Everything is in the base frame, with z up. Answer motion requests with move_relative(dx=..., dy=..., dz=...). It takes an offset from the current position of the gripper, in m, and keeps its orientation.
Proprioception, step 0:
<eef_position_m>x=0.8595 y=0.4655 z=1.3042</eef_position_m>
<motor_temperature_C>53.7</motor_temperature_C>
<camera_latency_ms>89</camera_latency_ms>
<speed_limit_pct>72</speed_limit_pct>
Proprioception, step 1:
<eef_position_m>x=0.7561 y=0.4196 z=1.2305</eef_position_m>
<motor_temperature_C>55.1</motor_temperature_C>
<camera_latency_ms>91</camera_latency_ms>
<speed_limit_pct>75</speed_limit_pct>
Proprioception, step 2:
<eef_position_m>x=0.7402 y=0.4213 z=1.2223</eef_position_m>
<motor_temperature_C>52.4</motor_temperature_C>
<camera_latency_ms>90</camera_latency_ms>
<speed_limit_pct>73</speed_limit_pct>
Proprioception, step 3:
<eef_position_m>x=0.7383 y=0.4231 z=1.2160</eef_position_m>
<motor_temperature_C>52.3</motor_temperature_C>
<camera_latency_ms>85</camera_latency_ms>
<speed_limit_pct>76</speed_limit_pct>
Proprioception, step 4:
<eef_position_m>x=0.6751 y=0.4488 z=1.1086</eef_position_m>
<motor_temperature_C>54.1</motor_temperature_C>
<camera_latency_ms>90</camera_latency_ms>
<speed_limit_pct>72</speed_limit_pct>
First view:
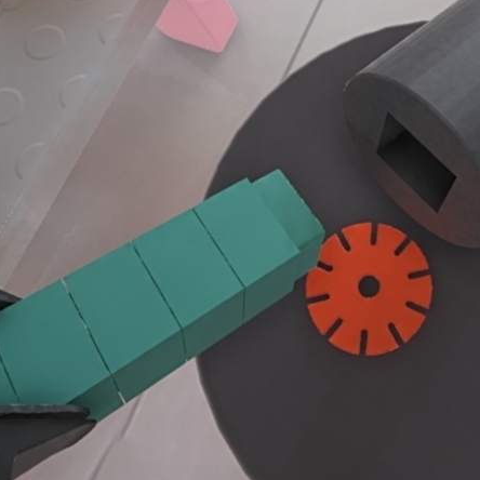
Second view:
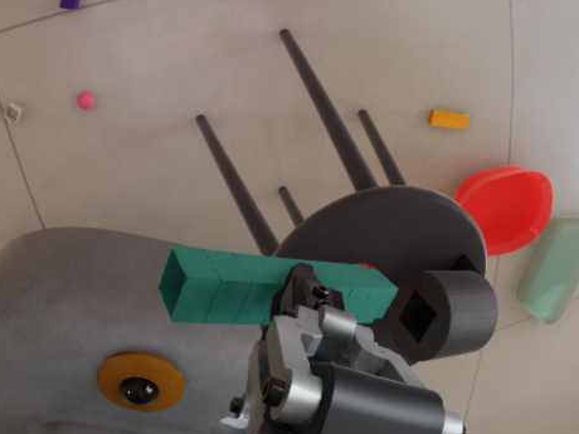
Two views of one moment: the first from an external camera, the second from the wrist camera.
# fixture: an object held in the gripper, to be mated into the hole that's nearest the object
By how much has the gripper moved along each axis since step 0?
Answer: x=-0.1844 y=-0.0167 z=-0.1956
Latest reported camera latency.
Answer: 90 ms
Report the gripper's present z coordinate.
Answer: 1.1086 m
